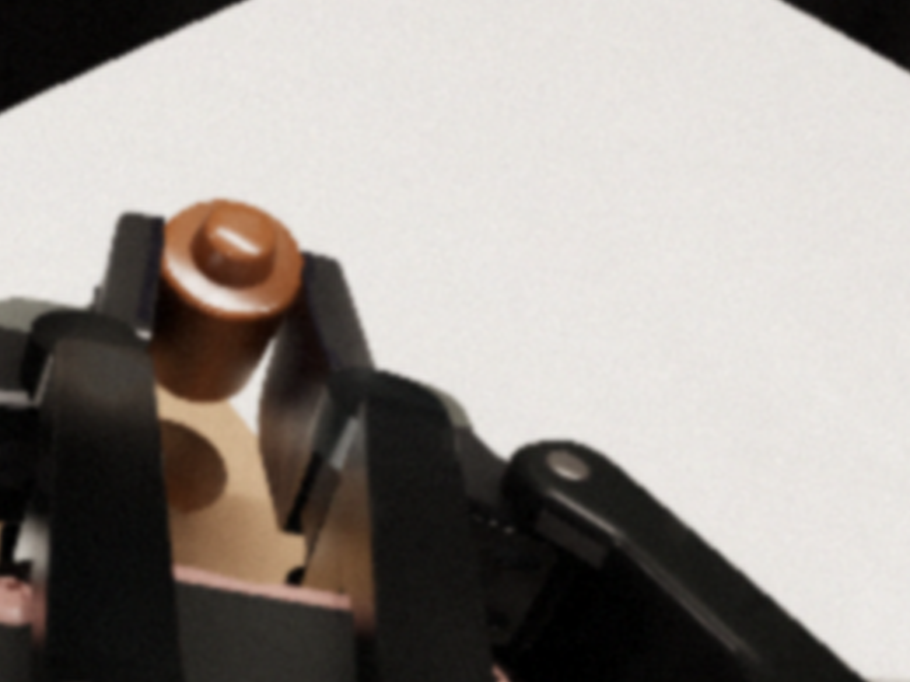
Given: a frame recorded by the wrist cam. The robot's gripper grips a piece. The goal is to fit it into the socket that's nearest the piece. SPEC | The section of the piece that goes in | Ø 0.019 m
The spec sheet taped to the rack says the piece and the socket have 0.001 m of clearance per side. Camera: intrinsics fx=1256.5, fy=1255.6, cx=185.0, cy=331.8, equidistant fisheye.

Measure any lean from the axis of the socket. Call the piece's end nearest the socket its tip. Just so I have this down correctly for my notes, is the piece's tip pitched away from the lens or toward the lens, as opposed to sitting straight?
Away
